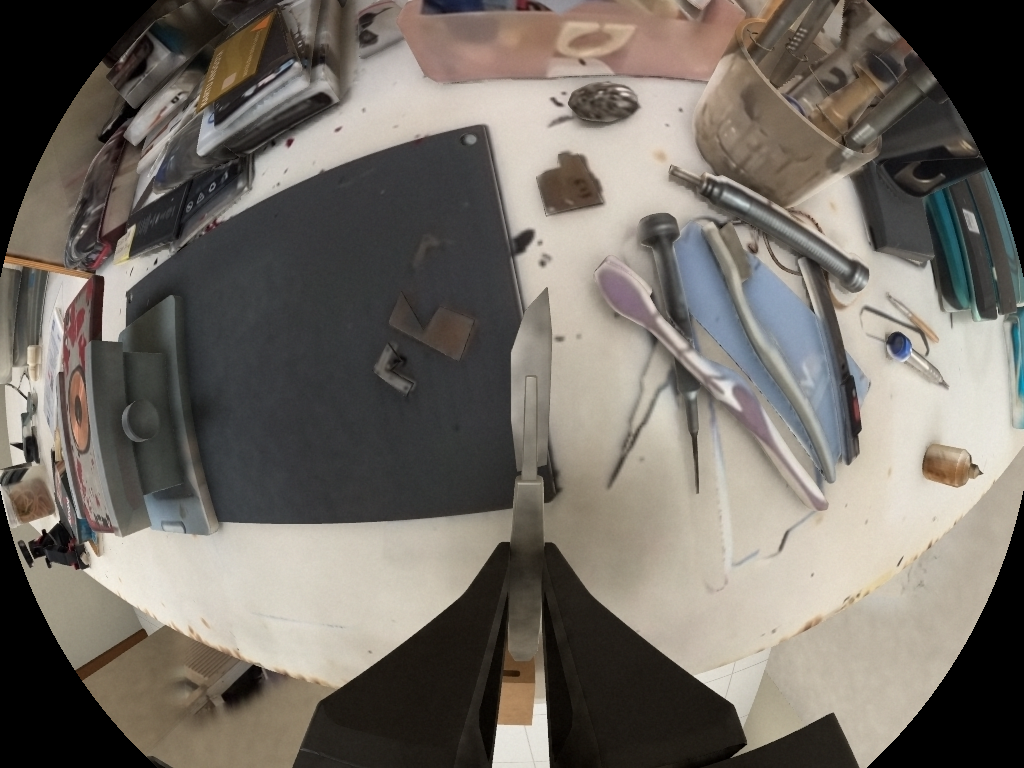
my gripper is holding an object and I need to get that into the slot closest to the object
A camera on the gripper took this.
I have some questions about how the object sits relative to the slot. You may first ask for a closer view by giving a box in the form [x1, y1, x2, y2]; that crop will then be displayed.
[480, 590, 600, 710]
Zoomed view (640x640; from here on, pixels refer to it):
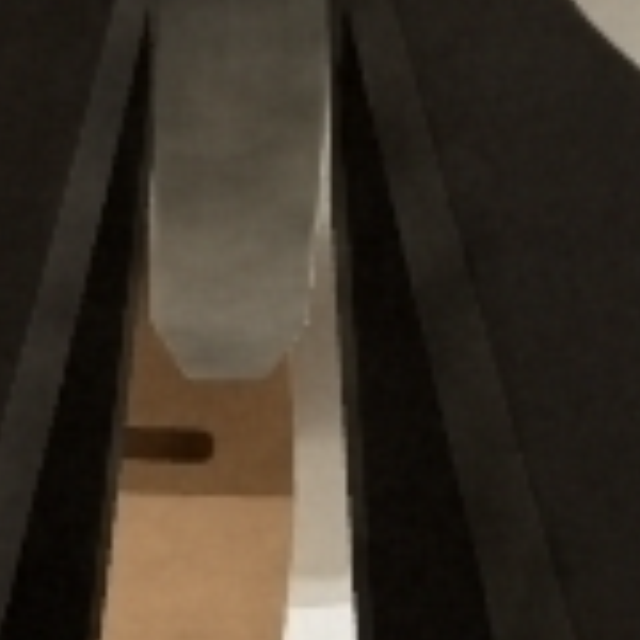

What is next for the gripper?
Swing the object's rear end 19° away from the camera, pivoting on its leading end. Shift the object 7.2 mm left and 0.5 mm away from the camera. Then slide it straight in.
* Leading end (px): (227, 367)
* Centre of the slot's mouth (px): (136, 443)
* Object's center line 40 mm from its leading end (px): (236, 118)
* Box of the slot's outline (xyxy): [59, 424, 214, 462]
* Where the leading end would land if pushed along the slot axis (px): (223, 449)
